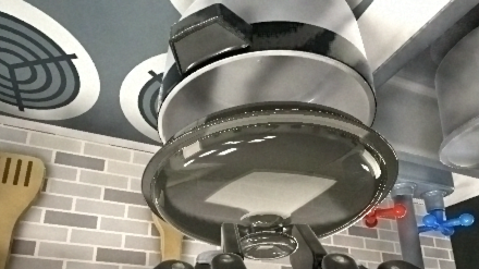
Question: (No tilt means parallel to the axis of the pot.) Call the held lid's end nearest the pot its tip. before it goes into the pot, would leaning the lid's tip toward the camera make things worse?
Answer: no
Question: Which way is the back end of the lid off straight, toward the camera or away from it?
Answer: Toward the camera, by 5°.
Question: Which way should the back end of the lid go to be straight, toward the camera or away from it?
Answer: Away from the camera, by 5°.
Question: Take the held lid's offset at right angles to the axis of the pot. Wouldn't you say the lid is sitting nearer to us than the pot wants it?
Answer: Yes
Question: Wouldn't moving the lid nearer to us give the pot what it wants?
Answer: No
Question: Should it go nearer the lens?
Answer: No
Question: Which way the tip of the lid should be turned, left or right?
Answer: It should be turned to the right.
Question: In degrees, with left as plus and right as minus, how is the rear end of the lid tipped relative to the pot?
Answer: -2°
